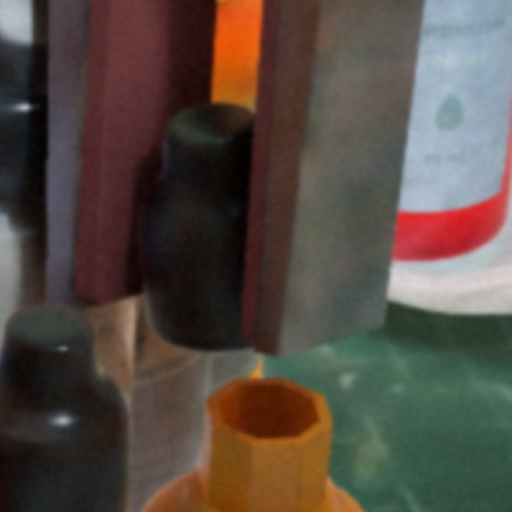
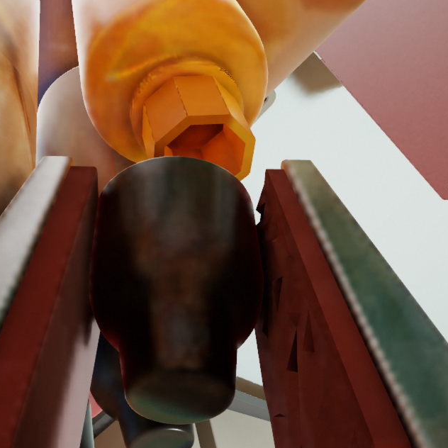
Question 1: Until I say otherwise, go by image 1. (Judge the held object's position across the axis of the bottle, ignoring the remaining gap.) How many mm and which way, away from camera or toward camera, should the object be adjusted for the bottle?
3 mm toward the camera.

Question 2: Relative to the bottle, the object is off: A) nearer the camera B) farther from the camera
B

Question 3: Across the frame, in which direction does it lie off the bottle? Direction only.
left

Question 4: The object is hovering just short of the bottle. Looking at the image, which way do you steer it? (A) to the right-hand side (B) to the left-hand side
A

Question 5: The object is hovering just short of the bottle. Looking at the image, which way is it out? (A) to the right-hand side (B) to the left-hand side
B

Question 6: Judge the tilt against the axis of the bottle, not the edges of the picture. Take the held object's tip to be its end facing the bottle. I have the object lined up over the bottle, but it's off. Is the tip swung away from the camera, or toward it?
Toward the camera.

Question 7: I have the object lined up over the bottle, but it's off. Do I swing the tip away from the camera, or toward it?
Away from the camera.

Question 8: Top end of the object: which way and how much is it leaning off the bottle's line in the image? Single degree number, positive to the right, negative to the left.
-10°

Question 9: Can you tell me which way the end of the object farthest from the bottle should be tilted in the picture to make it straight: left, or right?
Right

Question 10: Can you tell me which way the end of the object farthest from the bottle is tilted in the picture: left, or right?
Left
